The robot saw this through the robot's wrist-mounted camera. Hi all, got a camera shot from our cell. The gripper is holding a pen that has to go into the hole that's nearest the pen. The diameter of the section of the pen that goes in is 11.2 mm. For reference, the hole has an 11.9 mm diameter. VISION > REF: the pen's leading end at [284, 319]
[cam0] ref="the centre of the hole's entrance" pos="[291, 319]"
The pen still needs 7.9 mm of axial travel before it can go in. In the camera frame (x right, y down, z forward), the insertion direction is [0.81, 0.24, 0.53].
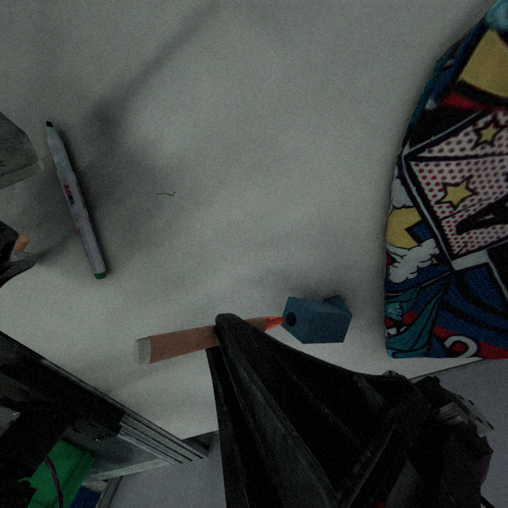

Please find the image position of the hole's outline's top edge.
[291, 312]

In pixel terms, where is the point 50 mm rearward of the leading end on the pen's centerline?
[235, 330]

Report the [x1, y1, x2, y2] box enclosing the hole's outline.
[286, 312, 296, 326]

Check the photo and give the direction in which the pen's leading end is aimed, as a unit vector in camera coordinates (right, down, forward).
[0.74, 0.10, 0.66]

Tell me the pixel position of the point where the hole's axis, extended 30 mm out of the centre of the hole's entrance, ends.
[263, 317]

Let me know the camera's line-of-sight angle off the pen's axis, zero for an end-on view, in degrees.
40°

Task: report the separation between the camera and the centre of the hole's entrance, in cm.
16.7 cm

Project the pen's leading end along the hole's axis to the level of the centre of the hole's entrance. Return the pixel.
[291, 319]

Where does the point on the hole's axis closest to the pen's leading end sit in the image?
[284, 318]

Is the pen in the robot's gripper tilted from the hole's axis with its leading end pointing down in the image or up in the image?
Up

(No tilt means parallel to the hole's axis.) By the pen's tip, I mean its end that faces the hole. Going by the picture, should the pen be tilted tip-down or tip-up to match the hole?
tip-down

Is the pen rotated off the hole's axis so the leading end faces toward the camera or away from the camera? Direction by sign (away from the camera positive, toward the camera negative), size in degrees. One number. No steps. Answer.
6

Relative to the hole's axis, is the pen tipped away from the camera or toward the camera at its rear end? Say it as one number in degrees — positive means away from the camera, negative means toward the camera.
-6
